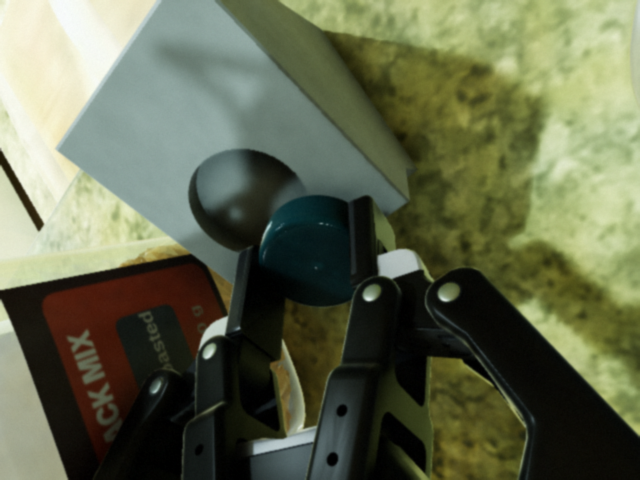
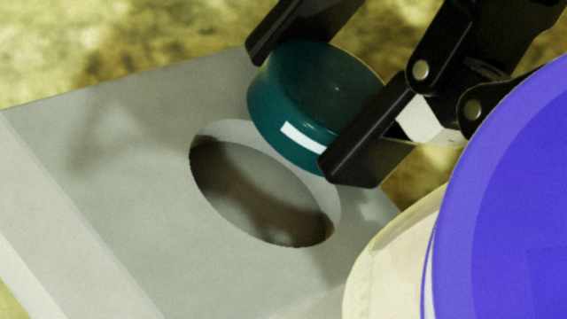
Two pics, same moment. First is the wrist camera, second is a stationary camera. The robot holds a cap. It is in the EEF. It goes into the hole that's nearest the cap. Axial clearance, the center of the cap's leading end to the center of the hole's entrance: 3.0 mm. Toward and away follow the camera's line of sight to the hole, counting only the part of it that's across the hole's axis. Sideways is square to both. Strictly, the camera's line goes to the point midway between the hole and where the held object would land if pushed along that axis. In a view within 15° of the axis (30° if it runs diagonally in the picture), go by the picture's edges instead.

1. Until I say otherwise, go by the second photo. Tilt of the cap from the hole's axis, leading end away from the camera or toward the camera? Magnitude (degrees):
toward, 1°

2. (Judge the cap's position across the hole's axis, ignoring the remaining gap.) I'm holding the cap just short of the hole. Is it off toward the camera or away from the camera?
It's off away from the camera.

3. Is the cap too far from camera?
Yes

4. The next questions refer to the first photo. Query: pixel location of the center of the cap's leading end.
(320, 242)

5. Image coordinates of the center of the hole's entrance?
(249, 206)

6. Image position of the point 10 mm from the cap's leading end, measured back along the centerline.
(317, 259)

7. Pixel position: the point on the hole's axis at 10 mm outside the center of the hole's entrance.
(242, 221)

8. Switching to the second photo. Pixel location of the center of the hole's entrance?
(265, 181)

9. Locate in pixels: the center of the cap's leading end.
(311, 124)

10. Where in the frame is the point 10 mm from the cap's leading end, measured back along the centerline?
(328, 100)

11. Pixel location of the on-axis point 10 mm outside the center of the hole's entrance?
(283, 156)

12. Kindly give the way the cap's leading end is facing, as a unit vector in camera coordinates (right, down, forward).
[-0.47, 0.66, 0.59]

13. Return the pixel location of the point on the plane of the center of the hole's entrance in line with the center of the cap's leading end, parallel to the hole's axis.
(306, 132)

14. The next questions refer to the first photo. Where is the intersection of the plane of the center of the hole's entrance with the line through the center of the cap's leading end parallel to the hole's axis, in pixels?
(321, 237)
